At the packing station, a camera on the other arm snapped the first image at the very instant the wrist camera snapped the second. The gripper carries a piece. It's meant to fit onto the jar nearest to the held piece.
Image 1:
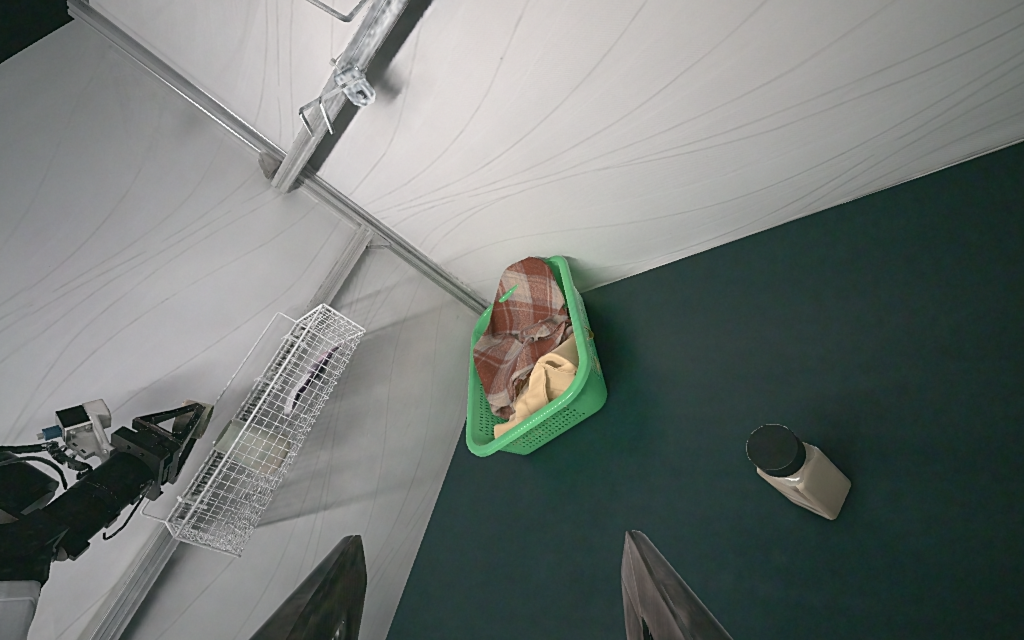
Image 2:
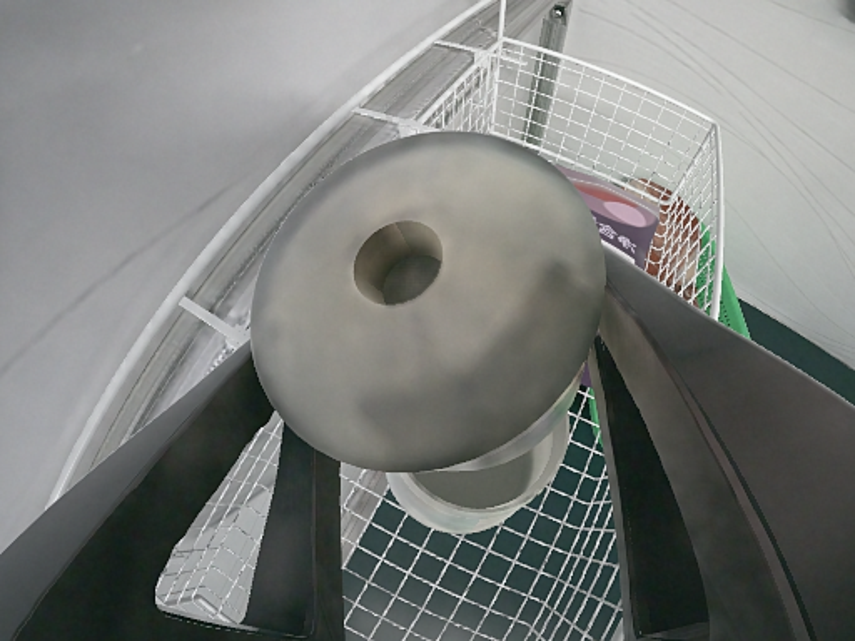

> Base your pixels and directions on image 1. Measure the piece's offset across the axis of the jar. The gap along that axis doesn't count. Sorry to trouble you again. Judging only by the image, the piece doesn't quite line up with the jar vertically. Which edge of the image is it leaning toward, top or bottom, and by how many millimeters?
Top, 5.4 mm

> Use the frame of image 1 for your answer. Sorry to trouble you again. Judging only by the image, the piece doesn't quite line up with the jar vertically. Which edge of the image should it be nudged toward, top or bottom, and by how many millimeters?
Bottom, 5.4 mm

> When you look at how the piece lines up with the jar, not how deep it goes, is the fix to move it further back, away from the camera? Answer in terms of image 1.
No

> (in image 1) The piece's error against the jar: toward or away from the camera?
Away

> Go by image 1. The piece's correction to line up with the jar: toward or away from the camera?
Toward

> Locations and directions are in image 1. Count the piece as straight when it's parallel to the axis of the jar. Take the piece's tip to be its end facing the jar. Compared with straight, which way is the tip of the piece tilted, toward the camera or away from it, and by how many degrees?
Toward the camera, 11.4°

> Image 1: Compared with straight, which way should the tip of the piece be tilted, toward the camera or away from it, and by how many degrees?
Away from the camera, 11.4°

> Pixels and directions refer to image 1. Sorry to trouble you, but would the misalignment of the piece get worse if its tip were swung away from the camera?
No

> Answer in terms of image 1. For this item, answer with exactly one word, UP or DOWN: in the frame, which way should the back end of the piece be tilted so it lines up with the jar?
UP

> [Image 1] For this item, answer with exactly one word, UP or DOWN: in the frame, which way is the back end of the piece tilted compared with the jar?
DOWN

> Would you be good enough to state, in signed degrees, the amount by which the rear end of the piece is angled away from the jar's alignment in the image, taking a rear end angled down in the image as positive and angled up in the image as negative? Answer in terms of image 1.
+12.5°
